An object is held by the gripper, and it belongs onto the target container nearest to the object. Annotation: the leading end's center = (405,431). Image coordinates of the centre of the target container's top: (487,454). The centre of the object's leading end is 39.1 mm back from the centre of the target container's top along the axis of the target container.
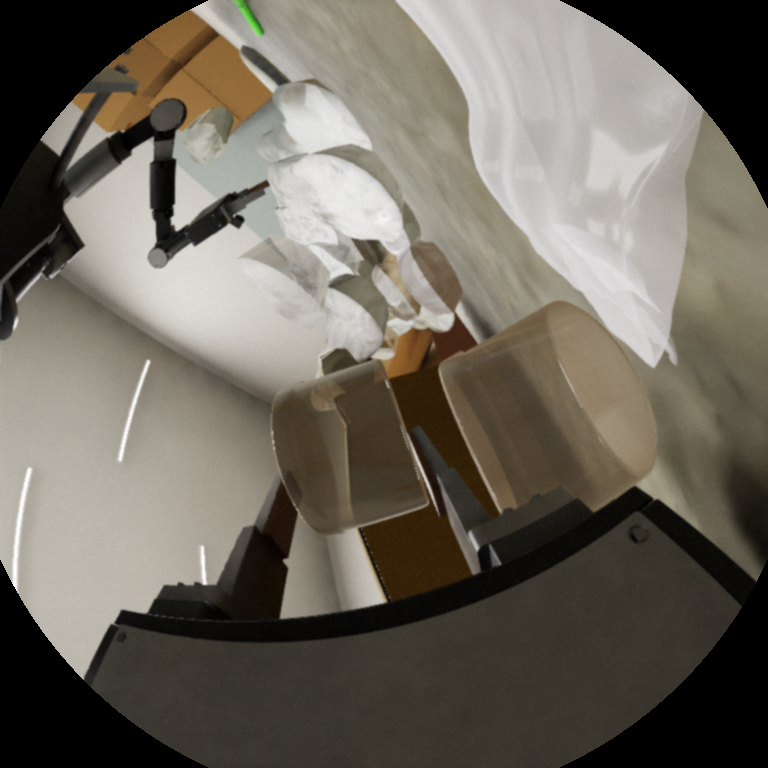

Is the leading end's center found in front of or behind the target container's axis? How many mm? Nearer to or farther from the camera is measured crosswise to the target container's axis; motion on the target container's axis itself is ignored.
Unclear from this view: probably between 22 mm behind and 35 mm behind. A closer look or another angle would help.

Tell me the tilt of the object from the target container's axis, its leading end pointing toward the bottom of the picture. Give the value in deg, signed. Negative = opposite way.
+7

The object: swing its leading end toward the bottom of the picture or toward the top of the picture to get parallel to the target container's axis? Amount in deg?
up, 7°

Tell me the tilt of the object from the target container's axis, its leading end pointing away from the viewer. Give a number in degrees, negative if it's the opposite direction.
+20
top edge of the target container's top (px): (441,365)
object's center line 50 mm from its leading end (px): (325,456)
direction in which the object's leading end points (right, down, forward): [0.95, -0.32, -0.01]
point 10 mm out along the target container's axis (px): (468,464)
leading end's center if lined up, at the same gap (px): (415,488)
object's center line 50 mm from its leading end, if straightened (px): (340,464)
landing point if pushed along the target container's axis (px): (464,399)
